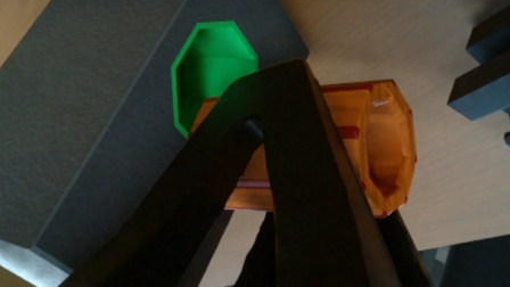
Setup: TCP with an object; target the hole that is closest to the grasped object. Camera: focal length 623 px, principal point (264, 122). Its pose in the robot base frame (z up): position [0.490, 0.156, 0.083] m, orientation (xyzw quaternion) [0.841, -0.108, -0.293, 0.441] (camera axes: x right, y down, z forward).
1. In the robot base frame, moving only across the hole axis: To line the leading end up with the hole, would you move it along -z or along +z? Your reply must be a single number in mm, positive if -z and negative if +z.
10.2
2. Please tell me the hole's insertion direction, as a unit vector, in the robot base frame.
[-1.00, 0.00, 0.00]
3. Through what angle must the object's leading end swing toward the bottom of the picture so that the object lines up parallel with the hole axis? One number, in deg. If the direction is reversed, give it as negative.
-7
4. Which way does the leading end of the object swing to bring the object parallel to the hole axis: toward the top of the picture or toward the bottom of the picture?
Up
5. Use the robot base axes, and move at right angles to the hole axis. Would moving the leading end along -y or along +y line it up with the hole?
+y
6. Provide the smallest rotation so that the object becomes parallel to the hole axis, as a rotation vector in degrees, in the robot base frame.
[0, -5, -4]
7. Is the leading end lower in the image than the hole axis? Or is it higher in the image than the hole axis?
Lower
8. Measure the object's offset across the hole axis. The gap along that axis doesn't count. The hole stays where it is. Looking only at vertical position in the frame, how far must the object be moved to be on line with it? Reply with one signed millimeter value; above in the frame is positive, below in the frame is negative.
+11.7 mm
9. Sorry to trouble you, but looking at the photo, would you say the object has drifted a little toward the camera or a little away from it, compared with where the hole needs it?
toward
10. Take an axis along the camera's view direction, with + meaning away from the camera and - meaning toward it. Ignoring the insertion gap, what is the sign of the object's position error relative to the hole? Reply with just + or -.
-
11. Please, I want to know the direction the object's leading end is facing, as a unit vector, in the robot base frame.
[-0.99, -0.08, 0.09]
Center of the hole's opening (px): (219, 88)
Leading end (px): (226, 149)
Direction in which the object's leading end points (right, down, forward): [-0.80, 0.04, 0.60]
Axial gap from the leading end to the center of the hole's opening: 3.9 mm
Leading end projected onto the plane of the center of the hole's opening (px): (211, 147)
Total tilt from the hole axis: 7°
